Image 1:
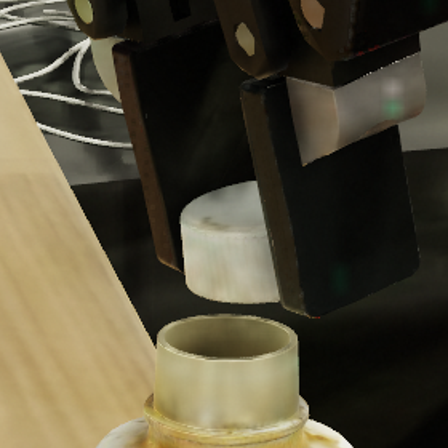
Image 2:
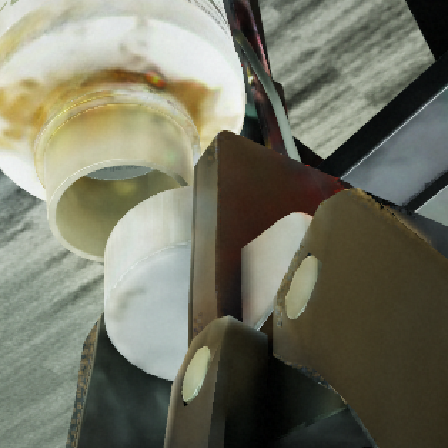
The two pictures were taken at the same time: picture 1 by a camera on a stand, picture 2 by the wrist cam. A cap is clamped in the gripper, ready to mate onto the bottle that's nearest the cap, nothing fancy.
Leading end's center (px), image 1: (274,273)
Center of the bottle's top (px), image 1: (227,336)
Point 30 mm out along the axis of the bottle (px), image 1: (229,143)
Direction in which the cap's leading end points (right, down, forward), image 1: [0.14, 0.92, 0.36]
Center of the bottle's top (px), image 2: (123,214)
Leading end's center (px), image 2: (202,258)
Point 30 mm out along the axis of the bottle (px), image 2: (139,398)
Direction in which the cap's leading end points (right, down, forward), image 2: [-0.04, -0.56, 0.82]
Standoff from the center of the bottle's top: 7.4 mm
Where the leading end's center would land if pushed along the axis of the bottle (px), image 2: (196,219)
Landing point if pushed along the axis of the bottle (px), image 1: (273,319)
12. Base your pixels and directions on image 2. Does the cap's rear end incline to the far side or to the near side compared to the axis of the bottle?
Near side
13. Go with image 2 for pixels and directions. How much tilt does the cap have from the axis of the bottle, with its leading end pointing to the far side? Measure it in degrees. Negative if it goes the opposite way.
6
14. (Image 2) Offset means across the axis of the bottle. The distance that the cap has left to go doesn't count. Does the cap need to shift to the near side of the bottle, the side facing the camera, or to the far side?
near
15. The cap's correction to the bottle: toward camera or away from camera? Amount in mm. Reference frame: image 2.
Toward camera, 3.0 mm.
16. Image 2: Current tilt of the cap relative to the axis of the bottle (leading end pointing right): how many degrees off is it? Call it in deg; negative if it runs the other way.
4
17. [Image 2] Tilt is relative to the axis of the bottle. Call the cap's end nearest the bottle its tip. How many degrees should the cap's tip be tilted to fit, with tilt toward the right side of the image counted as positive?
-4°
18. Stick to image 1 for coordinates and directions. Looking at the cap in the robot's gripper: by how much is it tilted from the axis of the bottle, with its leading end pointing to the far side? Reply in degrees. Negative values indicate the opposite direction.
1
